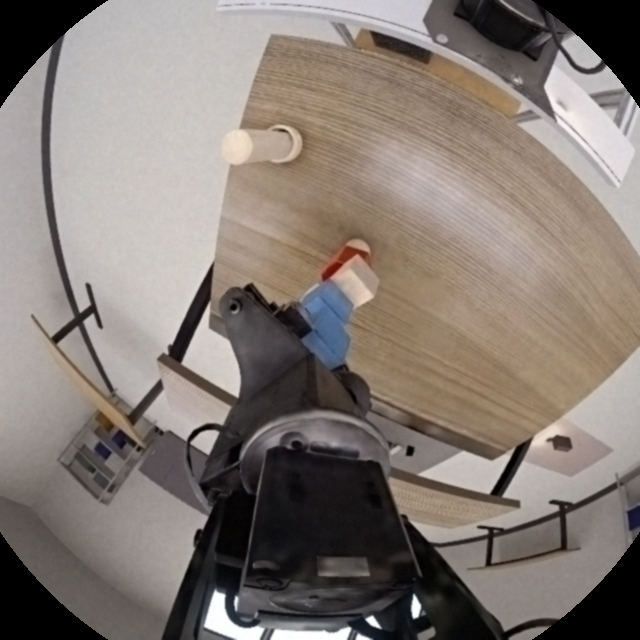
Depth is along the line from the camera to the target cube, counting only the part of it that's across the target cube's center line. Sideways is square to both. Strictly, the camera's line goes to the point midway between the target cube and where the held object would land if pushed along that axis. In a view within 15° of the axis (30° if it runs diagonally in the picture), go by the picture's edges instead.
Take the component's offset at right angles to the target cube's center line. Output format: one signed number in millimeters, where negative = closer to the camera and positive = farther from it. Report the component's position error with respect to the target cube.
-4.2

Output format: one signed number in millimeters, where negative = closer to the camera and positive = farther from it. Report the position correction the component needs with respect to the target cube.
4.2

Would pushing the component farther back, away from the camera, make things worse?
No

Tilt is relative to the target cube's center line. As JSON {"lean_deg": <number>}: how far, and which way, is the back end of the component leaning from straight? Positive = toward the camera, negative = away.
{"lean_deg": 9.8}

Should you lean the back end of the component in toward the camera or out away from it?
away

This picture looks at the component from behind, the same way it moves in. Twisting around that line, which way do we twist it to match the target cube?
Counterclockwise.

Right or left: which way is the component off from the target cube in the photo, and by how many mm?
Right, 5.9 mm

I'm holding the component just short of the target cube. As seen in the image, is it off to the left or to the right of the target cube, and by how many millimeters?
To the right, 5.9 mm
